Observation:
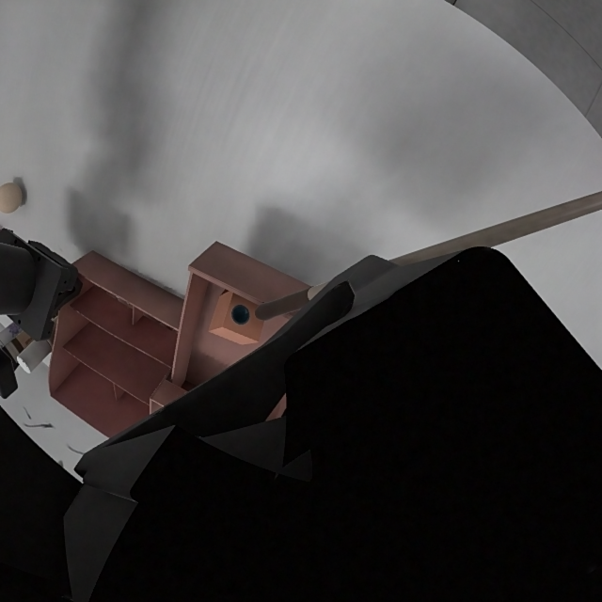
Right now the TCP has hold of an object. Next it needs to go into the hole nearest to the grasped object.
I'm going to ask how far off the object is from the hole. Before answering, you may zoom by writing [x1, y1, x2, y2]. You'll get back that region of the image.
[200, 280, 310, 390]
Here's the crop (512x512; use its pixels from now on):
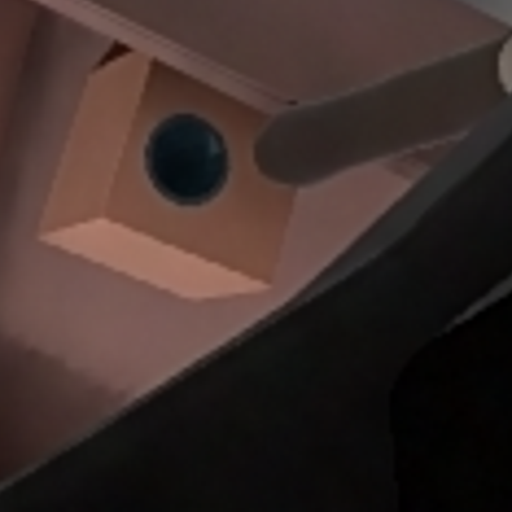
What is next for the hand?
Swing the object's rear end 4.9° away from the camera, pivoting on its leading end. Move the object 2.5 mm up in the image and 2.8 mm away from the camera. Then guide it straight in.
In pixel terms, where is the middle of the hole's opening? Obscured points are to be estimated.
(187, 160)
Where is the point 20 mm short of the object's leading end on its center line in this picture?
(374, 122)
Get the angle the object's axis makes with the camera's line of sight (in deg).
25.9
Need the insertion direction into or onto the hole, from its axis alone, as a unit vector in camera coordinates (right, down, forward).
[-0.60, 0.18, 0.78]
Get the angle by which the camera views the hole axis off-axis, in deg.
27.0
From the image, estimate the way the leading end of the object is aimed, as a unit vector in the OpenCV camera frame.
[-0.53, 0.17, 0.83]
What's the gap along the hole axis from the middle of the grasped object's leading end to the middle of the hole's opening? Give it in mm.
26.6 mm
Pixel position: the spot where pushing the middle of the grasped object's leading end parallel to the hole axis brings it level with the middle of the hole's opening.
(174, 186)
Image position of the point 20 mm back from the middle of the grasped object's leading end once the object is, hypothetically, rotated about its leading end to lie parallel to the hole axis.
(389, 120)
